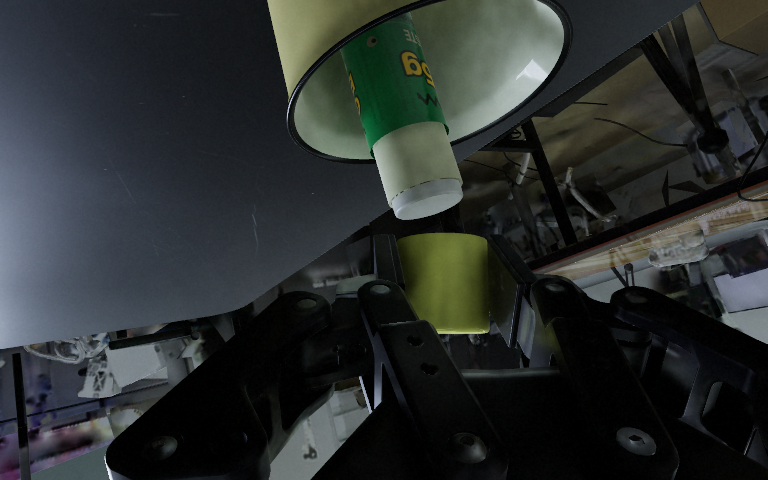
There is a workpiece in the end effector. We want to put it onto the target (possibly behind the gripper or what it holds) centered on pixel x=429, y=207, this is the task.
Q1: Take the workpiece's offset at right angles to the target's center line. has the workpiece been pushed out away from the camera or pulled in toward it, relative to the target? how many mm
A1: pulled in toward the camera, 4.5 mm

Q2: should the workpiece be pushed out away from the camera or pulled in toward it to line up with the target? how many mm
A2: pushed out away from the camera, 4.5 mm

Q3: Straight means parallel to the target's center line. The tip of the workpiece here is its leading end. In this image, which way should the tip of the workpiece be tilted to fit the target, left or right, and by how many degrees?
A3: Left, 16 degrees

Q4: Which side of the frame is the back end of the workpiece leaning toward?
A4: Left

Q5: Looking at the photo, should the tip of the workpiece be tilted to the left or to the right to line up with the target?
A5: To the left.
